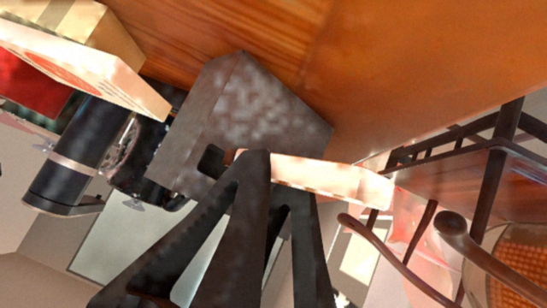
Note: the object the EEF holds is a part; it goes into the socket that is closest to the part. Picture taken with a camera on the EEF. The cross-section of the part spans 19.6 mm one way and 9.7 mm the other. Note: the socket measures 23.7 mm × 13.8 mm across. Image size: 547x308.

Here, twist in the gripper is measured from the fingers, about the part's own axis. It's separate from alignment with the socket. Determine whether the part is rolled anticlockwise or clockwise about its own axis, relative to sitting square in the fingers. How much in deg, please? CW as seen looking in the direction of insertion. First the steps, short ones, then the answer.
Across its leading end, its midline runs from (236, 171) to (242, 151)
Square in the fingers, that would run from (234, 170) to (243, 152)
So it's rolled about 11° anticlockwise
=> anticlockwise, 11 deg
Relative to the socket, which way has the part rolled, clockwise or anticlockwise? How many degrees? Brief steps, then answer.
Across its leading end, its midline runs from (236, 171) to (242, 151)
Matched to the socket, that would run from (234, 170) to (243, 152)
So it's rolled about 10° anticlockwise
=> anticlockwise, 10 deg
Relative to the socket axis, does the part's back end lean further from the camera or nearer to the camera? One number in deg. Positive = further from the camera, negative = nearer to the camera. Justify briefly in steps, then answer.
Leading end at (239, 161)
50 mm back along its center line: (319, 178)
If it were straight, that would be at (316, 177)
The difference has a component of 2.3 px further from the camera
At about 2.03 px/mm, that's 2.3 / 2.03 = 1.1 mm
Its back end leans asin(1.1 / 50) = 1° that way, so its leading end points nearer to the camera
=> +1
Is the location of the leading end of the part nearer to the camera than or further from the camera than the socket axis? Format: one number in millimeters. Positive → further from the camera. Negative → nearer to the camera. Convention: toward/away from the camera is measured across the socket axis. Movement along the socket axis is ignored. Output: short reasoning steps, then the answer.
Leading end at (239, 161), socket at (223, 167)
Gap along the axis ≈ 3.9 mm
Pushed straight in, it lands at (234, 160)
Its miss has a component of 9.9 px further from the camera
Scale that way ≈ 1.85 px/mm
Offset = 9.9 / 1.85 = 5.4 mm
=> +5.4
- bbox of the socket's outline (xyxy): [195, 141, 247, 190]
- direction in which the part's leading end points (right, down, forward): [-0.63, -0.09, 0.77]
